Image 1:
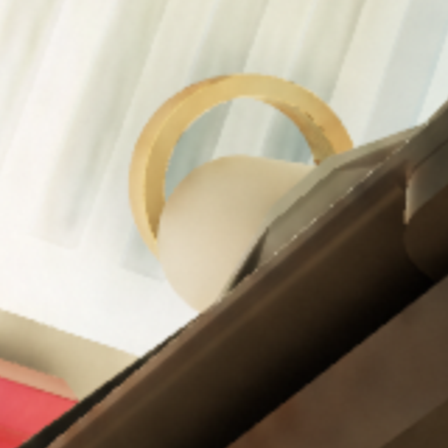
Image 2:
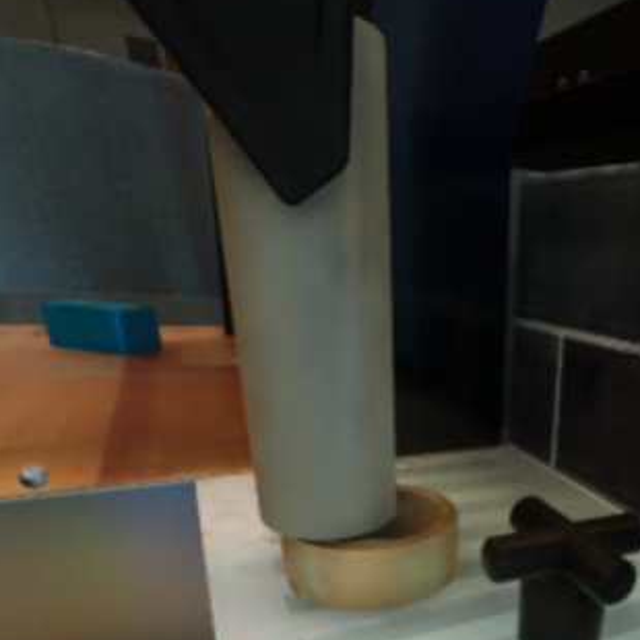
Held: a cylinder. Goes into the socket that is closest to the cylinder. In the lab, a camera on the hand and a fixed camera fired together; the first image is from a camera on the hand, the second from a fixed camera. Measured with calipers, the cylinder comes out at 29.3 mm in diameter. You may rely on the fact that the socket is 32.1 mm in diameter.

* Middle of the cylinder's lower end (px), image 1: (237, 237)
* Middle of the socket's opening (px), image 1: (254, 188)
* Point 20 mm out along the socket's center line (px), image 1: (286, 196)
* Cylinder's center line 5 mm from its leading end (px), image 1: (245, 240)
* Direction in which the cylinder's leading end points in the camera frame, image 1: [-0.26, 0.03, 0.97]
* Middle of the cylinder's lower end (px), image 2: (330, 512)
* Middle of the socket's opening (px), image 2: (371, 512)
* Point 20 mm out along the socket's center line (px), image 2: (366, 430)
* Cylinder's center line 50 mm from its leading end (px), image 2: (312, 275)
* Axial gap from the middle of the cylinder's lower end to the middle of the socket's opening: 1.4 mm
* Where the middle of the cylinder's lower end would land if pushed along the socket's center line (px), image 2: (331, 517)
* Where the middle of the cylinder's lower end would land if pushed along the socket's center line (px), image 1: (235, 237)
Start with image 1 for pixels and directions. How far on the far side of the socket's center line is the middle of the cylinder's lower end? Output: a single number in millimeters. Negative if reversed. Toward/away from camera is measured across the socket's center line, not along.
-0.5
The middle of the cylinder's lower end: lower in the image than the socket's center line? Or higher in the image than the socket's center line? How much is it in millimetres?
Lower, 9.3 mm
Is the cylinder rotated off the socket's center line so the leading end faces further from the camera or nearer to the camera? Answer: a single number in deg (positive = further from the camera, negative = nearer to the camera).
-2
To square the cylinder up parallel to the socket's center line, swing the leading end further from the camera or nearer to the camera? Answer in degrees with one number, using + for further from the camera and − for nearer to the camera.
2
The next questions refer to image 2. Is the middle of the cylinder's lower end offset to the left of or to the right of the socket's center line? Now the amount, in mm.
Left, 9.1 mm
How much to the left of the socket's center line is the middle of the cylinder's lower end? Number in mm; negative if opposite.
9.1
